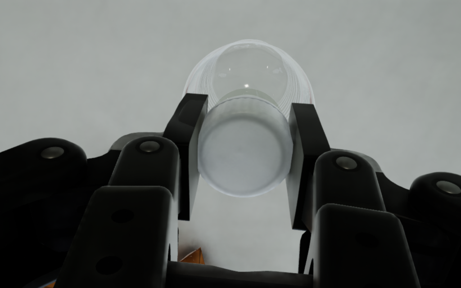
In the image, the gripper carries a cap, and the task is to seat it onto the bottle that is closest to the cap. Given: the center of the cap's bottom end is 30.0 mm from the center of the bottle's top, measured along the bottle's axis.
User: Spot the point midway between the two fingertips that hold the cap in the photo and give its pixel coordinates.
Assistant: (246, 125)
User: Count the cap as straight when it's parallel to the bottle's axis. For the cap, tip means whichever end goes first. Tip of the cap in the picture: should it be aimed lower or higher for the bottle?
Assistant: lower
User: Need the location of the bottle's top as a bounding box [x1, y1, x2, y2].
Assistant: [208, 88, 284, 162]
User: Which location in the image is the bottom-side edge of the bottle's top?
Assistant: (245, 162)
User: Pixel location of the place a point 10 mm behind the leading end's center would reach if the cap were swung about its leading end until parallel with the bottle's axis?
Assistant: (244, 147)
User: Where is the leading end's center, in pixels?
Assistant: (244, 138)
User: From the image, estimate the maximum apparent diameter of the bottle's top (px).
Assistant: 76
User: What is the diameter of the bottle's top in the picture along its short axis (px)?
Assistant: 73
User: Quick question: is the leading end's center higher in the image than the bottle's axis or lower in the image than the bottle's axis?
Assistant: Higher
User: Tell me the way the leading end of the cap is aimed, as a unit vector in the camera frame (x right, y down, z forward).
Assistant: [0.05, -0.36, 0.93]
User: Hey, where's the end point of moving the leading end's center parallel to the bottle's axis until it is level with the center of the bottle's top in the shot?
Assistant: (246, 118)
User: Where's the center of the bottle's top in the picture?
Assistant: (246, 126)
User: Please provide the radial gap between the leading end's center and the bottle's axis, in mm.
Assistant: 3.1
